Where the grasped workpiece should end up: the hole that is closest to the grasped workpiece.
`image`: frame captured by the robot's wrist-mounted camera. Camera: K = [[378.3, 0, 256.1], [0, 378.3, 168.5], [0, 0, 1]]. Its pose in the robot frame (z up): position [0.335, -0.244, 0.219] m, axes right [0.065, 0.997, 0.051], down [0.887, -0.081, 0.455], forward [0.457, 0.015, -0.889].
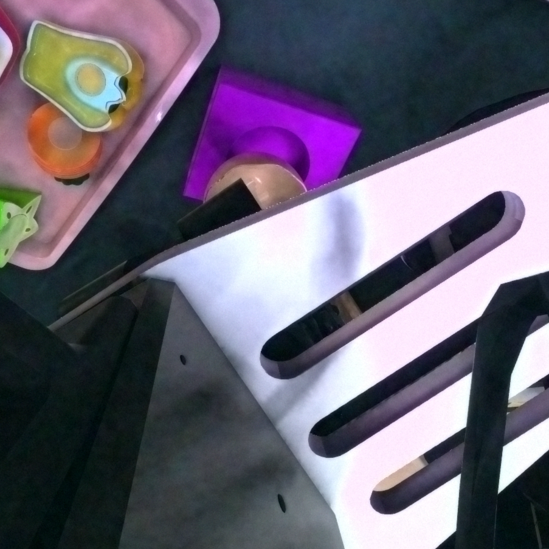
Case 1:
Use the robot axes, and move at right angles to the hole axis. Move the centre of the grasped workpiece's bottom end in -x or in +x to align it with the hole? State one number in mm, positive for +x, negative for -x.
3

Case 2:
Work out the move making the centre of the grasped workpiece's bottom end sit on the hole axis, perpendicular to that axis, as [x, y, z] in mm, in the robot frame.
[3.1, 8.8, 0.0]

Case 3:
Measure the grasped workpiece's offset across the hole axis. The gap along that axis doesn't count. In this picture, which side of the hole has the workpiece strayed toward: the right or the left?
It has strayed toward the left.

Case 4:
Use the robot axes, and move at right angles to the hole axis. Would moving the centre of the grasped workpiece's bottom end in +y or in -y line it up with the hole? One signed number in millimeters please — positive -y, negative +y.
-9

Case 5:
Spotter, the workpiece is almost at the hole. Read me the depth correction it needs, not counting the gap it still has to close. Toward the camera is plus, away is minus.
-4 mm

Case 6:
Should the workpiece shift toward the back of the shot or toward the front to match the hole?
Toward the back

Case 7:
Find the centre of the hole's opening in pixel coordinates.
(267, 165)

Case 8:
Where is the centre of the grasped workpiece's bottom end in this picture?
(252, 177)

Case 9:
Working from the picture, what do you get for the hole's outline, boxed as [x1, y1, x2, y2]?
[225, 126, 309, 202]

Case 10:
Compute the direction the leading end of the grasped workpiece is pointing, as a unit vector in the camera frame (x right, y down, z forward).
[-0.08, -0.47, 0.88]

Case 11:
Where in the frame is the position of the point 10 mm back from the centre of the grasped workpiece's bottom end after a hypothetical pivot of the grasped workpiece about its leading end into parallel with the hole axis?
(252, 187)

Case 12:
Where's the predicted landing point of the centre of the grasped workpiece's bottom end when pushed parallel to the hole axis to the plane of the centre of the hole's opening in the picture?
(250, 162)

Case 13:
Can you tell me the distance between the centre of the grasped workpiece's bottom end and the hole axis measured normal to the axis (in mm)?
9
